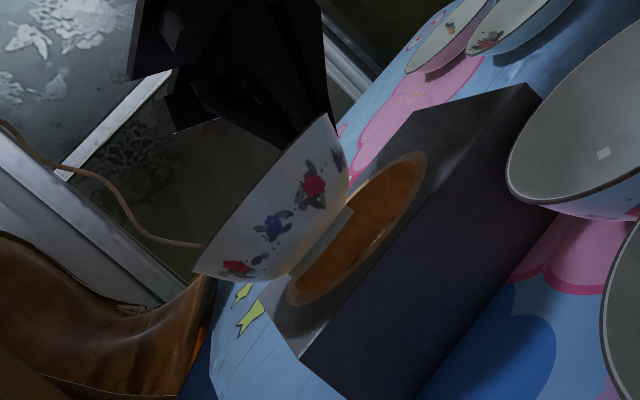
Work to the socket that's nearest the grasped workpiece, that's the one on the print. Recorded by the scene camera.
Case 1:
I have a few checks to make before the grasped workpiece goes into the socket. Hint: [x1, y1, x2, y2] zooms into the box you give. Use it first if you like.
[230, 80, 550, 400]
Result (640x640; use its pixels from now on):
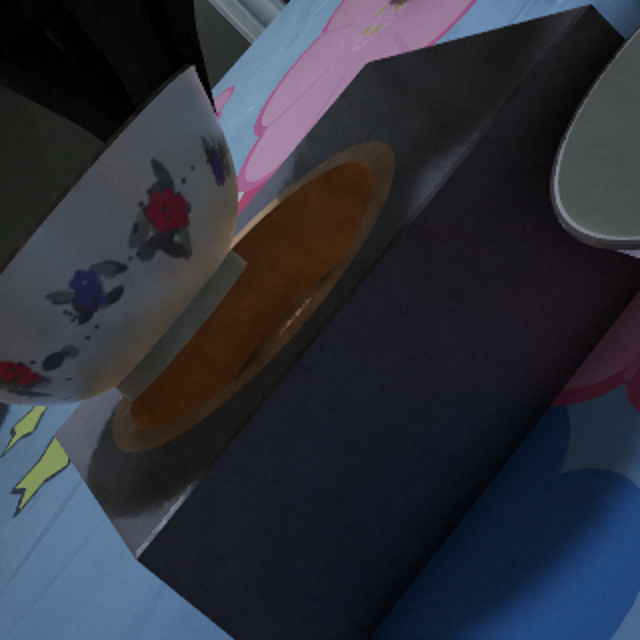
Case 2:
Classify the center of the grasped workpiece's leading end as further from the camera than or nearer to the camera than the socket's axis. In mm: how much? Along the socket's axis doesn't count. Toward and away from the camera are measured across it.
nearer, 6 mm
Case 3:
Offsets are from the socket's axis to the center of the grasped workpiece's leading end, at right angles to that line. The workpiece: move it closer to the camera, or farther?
Farther
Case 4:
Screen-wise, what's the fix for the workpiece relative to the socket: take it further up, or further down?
Take it further up on the screen.
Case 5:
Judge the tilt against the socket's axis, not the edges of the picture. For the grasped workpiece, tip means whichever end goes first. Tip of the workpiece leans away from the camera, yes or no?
No
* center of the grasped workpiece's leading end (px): x=188, y=331
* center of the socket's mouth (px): x=247, y=291
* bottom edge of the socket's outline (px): x=132, y=422
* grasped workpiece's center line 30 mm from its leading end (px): x=84, y=243
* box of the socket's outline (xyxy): [130, 161, 373, 429]
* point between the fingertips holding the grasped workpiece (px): x=204, y=180
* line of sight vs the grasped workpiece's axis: 86 degrees
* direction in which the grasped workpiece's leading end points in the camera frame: [0.77, 0.64, 0.01]
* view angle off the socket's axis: 74 degrees
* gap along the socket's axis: 6 mm
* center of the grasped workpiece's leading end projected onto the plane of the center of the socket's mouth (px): x=208, y=348
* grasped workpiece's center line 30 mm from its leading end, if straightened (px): x=87, y=242
